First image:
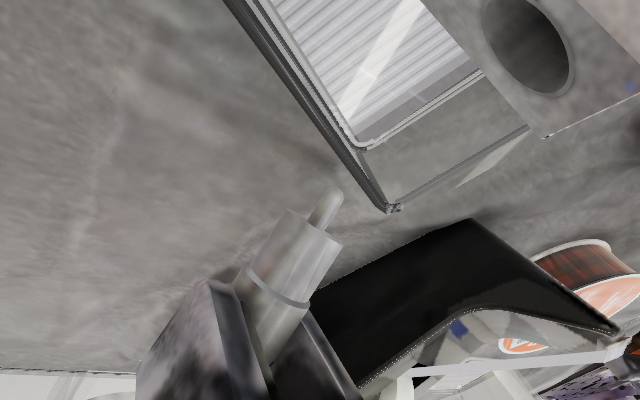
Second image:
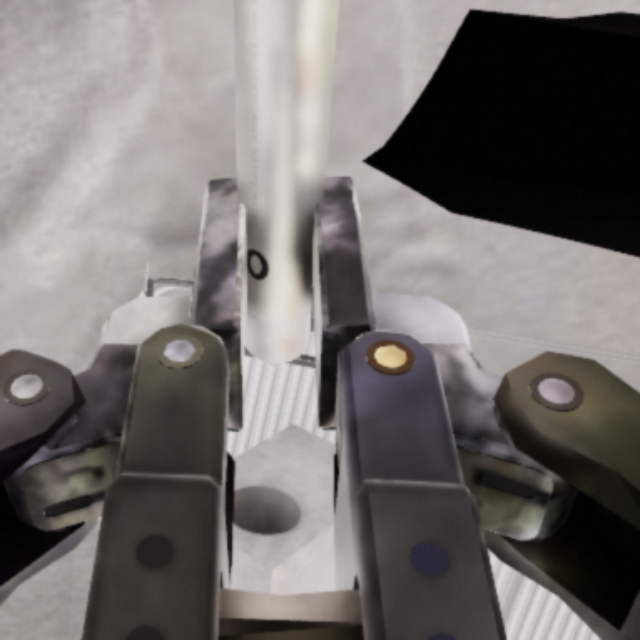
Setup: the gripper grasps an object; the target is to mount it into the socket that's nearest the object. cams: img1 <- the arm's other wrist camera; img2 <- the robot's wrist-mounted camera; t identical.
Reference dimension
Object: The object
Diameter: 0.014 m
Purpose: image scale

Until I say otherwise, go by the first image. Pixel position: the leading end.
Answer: (339, 188)
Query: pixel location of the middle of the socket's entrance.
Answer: (521, 47)
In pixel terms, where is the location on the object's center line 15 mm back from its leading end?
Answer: (294, 258)
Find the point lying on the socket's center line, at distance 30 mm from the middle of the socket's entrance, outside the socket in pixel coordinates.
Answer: (359, 168)
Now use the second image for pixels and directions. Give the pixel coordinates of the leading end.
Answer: (275, 363)
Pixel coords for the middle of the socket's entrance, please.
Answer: (261, 509)
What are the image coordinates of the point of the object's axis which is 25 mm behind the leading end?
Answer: (278, 278)
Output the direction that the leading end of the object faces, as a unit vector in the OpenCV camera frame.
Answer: [0.07, 0.68, 0.73]
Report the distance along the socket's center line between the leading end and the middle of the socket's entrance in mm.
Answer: 35.2 mm
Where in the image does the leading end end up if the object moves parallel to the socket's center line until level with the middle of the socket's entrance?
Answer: (259, 510)
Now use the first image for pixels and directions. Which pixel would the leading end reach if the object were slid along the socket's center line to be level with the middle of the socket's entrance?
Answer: (525, 51)
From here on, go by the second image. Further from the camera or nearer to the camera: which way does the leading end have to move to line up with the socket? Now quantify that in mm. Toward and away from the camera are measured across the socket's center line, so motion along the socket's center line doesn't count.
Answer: 0.6 mm further
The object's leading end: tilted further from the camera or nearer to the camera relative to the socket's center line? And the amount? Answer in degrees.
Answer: 27° further
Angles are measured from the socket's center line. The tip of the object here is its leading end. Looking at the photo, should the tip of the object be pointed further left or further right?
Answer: It should be pointed further left.
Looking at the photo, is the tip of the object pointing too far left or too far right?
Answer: It's pointing too far right.
